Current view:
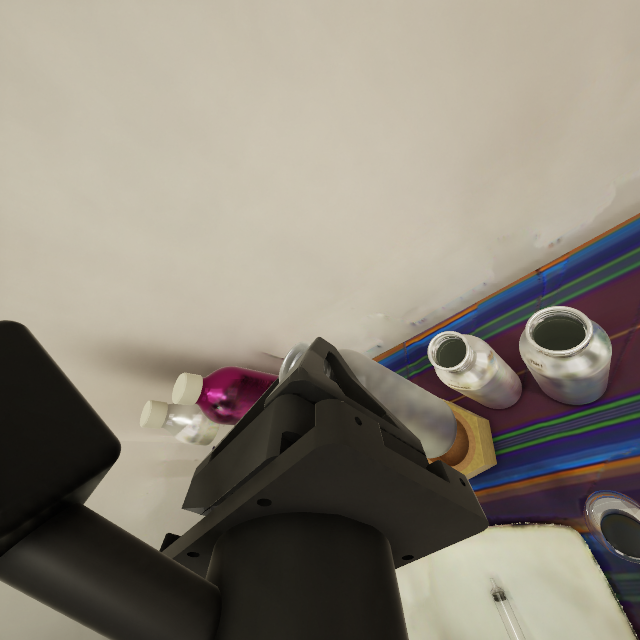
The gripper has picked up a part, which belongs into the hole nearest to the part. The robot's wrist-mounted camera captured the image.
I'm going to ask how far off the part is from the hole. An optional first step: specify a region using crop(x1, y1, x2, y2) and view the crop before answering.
crop(360, 330, 550, 520)
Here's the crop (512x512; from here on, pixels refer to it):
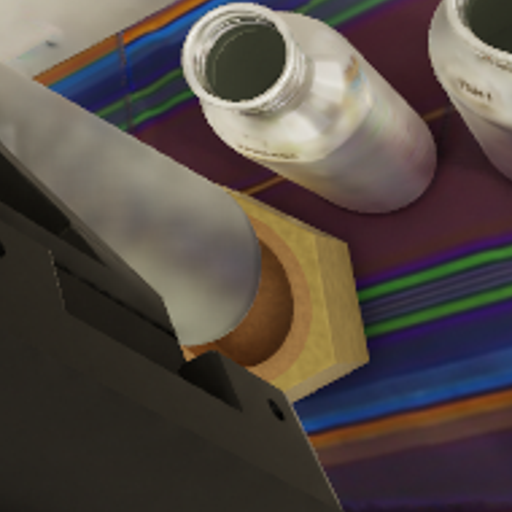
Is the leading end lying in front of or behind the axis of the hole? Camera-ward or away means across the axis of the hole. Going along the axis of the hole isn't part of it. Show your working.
Leading end at (182, 257), hole at (220, 292)
Gap along the axis ≈ 86.2 mm
Pushed straight in, it lands at (276, 274)
Its miss has a component of 57.6 px toward the viewer
Scale that way ≈ 2.55 px/mm
Offset = 57.6 / 2.55 = 22.6 mm
Final answer: in front
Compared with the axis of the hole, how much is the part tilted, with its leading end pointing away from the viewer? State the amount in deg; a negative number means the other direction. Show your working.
Leading end at (182, 257)
50 mm back along its center line: (92, 219)
If it were straight, that would be at (104, 244)
The difference has a component of 13.8 px away from the viewer
At about 3.14 px/mm, that's 13.8 / 3.14 = 4.4 mm
Its back end leans asin(4.4 / 50) = 5° that way, so its leading end points toward the viewer
Final answer: -5
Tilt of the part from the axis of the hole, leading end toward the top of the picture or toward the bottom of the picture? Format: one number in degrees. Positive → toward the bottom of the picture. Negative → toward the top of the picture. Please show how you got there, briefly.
Leading end at (182, 257)
50 mm back along its center line: (92, 219)
If it were straight, that would be at (104, 244)
The difference has a component of 23.8 px toward the top of the picture
At about 3.65 px/mm, that's 23.8 / 3.65 = 6.5 mm
Its back end leans asin(6.5 / 50) = 7° that way, so its leading end points toward the bottom of the picture
Final answer: 7
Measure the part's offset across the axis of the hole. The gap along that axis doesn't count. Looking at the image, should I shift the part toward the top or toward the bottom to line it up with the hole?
Shift it toward the bottom of the image.
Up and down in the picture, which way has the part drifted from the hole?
Up
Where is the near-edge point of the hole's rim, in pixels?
(294, 303)
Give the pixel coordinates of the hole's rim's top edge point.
(218, 221)
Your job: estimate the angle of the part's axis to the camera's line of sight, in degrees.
31°
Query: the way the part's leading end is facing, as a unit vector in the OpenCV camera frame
[0.74, 0.43, 0.52]
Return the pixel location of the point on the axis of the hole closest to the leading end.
(118, 281)
